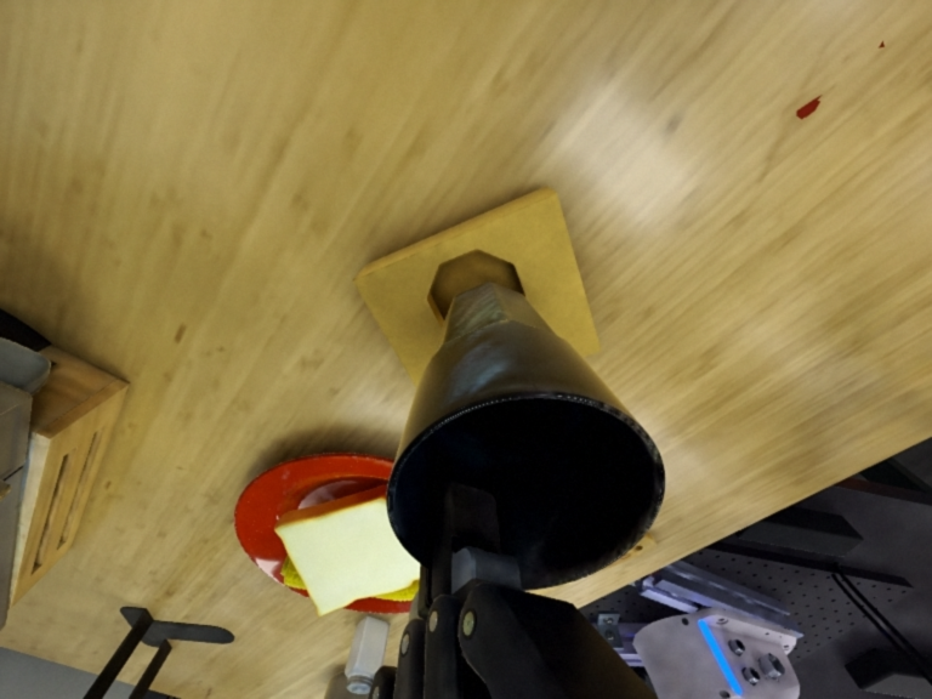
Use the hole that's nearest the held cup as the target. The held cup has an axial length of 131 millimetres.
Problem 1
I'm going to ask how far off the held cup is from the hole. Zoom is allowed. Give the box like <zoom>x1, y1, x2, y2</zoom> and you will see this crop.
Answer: <zoom>300, 190, 740, 630</zoom>
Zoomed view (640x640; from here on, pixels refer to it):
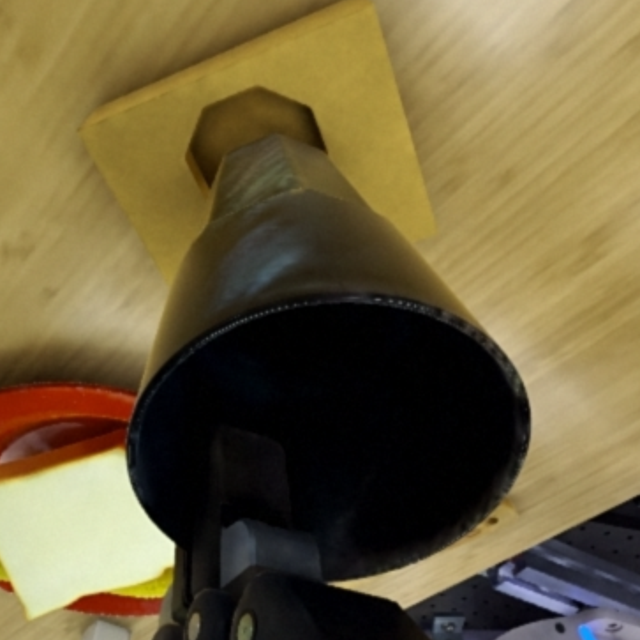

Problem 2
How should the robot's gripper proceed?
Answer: Tilt the held cup's back end 4 deg to the left and 3 deg further from the camera, pivoting on its leading end. Move the held cup 7 mm to the left and 14 mm nearer to the camera. Then slide it straight in.

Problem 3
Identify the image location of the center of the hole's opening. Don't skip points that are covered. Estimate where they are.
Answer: (256, 158)

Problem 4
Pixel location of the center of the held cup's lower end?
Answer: (273, 196)

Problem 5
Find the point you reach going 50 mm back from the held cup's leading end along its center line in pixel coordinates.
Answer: (285, 255)

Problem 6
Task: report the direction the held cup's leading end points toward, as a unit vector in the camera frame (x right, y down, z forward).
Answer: [-0.02, -0.45, 0.89]

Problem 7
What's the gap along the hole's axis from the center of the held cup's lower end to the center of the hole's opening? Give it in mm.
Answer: 7 mm

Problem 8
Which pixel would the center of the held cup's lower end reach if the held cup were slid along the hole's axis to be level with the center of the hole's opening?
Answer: (273, 189)

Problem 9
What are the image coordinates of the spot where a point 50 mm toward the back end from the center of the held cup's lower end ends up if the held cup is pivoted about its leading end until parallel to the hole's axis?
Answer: (276, 263)
